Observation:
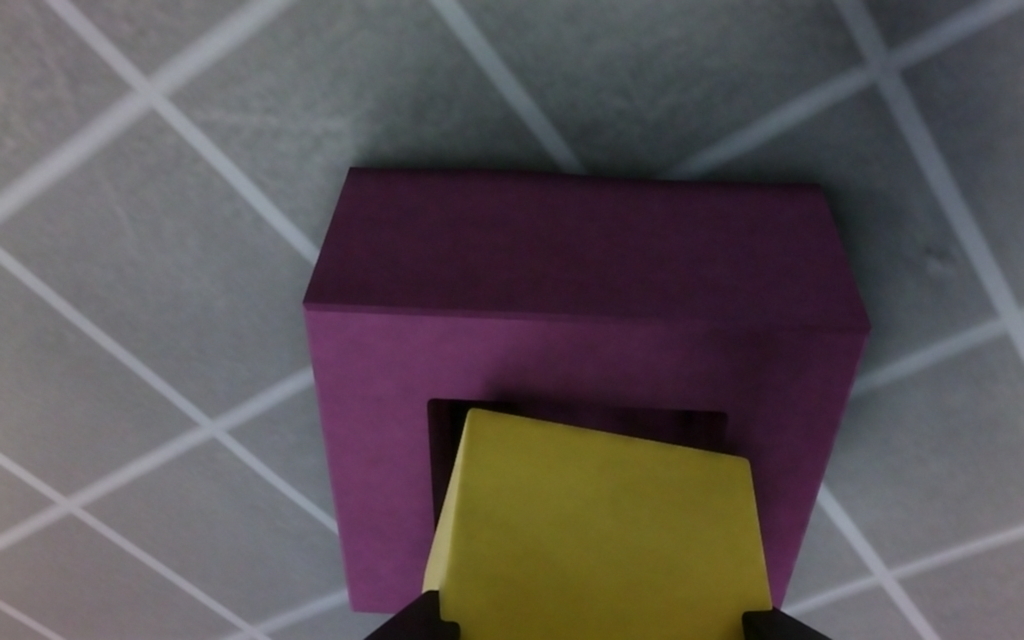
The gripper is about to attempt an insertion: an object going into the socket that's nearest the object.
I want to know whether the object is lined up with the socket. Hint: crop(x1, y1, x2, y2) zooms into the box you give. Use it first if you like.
crop(370, 30, 980, 640)
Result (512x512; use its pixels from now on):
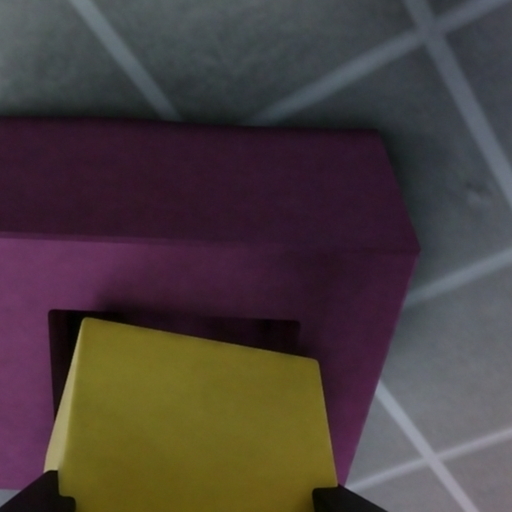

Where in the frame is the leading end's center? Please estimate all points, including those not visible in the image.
(173, 409)

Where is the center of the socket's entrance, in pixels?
(169, 399)

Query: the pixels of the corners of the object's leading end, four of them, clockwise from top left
(83, 314), (323, 358), (246, 486), (46, 452)

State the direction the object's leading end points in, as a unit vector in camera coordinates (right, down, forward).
[0.06, -0.67, 0.74]

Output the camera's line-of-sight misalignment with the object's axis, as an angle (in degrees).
54 degrees

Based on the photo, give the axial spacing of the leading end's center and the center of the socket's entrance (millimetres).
2.0 mm

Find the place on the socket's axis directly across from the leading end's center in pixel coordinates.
(169, 409)

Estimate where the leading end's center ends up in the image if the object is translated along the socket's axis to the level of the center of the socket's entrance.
(173, 399)

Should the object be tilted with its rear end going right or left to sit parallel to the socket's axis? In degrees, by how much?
0 degrees

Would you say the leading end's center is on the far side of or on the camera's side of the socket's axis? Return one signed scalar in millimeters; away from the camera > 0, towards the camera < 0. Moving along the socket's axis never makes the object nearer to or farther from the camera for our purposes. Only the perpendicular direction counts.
-0.1

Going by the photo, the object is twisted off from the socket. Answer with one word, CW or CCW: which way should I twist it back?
CCW

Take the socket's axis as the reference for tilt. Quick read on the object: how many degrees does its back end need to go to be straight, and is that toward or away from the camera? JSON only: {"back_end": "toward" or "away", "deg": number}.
{"back_end": "toward", "deg": 3}

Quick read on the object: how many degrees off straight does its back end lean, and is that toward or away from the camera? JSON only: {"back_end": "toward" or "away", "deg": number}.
{"back_end": "away", "deg": 3}

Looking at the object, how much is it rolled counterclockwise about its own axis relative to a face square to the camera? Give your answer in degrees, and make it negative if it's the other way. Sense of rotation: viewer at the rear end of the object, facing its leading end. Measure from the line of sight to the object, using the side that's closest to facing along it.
-14
